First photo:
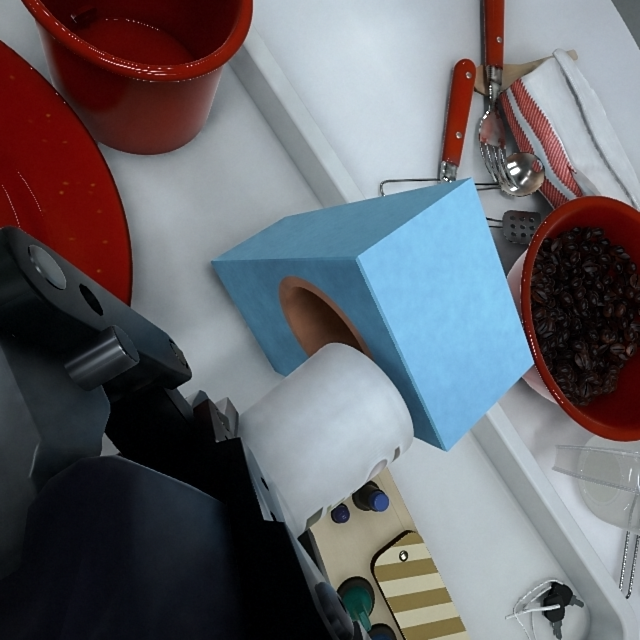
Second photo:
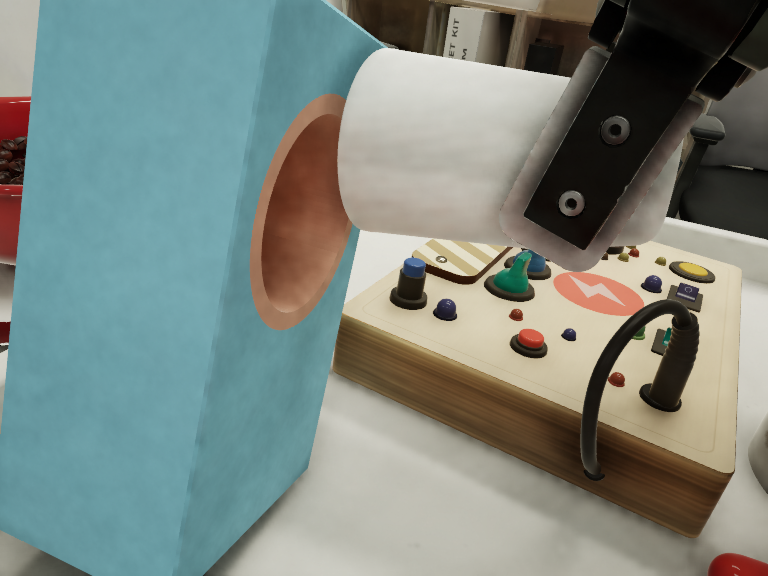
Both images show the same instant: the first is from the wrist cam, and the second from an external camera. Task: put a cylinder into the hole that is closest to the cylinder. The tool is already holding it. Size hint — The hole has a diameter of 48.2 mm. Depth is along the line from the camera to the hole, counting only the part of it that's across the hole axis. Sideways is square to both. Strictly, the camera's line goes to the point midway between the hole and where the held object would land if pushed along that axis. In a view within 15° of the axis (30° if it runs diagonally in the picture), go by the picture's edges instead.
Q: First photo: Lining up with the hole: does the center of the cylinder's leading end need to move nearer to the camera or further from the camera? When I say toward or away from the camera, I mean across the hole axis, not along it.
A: Further
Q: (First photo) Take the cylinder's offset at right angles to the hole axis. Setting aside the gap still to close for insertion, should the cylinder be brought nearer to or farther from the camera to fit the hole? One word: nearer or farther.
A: farther
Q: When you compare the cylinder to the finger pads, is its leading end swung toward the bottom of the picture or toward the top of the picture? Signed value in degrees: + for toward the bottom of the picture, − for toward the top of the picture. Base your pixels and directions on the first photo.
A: 0
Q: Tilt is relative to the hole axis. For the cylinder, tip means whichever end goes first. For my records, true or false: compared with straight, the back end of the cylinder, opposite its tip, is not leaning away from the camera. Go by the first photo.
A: True
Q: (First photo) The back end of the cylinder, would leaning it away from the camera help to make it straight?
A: Yes
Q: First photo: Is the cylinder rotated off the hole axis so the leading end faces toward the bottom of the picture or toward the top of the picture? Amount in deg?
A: Down, 2°
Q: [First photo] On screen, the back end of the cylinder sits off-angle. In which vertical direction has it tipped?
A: Up
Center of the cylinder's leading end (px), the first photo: [362, 398]
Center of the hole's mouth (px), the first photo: [325, 340]
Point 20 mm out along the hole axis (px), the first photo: [285, 371]
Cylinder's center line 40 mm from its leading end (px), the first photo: [273, 470]
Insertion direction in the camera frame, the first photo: [0.75, -0.55, 0.38]
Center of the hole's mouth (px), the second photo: [314, 216]
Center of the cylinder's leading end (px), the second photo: [378, 143]
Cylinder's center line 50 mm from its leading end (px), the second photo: [578, 169]
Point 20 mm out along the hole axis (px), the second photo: [391, 237]
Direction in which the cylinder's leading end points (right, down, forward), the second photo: [-0.91, -0.21, 0.35]
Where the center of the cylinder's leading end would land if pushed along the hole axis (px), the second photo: [356, 137]
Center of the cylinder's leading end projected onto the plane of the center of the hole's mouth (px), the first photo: [375, 387]
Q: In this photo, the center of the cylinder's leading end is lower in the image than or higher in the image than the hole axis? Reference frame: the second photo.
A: Higher
